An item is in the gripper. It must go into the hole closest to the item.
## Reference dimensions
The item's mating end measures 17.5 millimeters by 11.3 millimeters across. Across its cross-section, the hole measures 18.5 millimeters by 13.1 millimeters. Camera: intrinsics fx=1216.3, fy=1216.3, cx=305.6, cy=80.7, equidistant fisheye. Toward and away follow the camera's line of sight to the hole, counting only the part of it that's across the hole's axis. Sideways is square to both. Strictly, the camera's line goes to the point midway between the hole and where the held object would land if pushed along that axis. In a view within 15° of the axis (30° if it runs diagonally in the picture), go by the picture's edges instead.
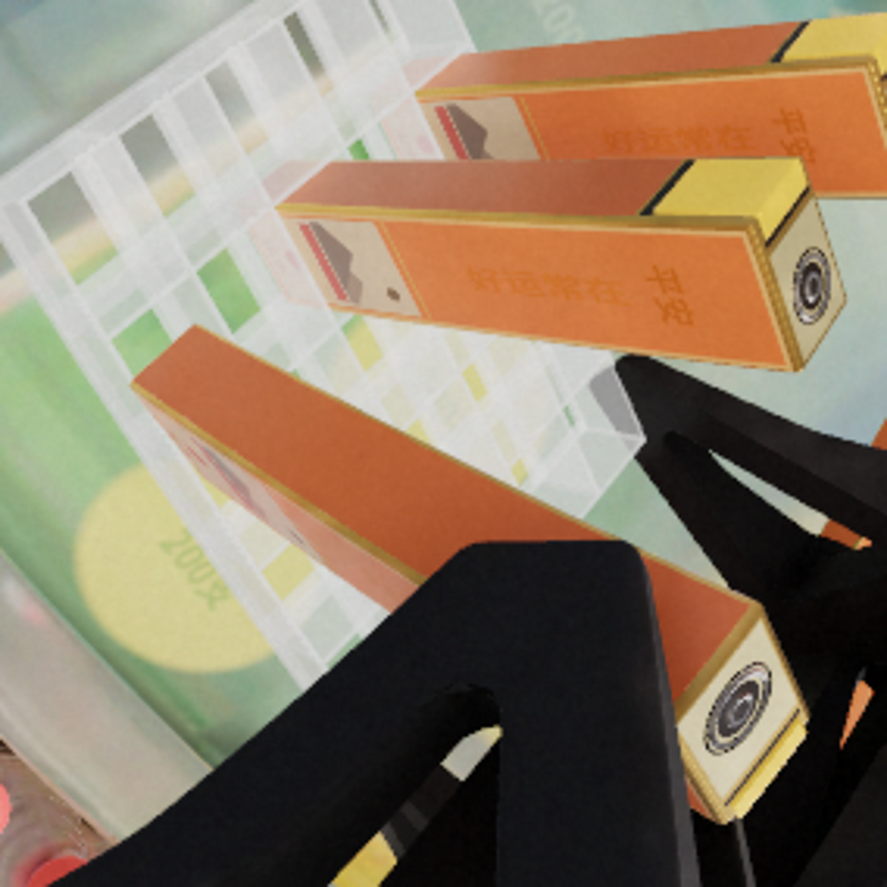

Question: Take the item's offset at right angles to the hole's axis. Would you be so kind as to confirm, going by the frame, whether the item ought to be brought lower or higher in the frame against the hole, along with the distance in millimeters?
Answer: Higher, 3.4 mm
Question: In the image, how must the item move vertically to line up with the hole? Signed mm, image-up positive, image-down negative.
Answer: +3.4 mm
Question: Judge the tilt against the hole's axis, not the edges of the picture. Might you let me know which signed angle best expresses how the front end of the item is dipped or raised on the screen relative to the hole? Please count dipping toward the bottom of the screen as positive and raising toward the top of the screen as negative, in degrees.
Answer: -8°
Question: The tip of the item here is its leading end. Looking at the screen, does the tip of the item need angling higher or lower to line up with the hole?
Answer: Lower
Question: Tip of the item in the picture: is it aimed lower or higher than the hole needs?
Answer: higher
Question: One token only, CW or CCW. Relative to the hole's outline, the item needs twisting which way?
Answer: CW
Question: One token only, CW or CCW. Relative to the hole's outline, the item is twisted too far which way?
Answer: CCW
